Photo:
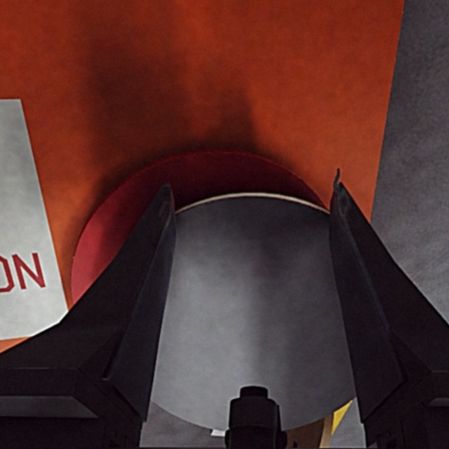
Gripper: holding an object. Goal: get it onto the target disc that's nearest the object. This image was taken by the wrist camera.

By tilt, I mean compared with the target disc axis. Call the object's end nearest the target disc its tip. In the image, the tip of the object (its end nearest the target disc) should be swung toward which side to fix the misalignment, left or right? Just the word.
left
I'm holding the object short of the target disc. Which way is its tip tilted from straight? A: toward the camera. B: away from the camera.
B
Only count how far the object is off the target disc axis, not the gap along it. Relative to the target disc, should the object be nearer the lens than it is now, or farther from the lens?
Nearer
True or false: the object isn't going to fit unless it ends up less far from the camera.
True
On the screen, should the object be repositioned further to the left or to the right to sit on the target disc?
It should be repositioned further to the left.
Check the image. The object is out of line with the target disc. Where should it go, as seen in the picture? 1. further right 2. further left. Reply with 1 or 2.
2
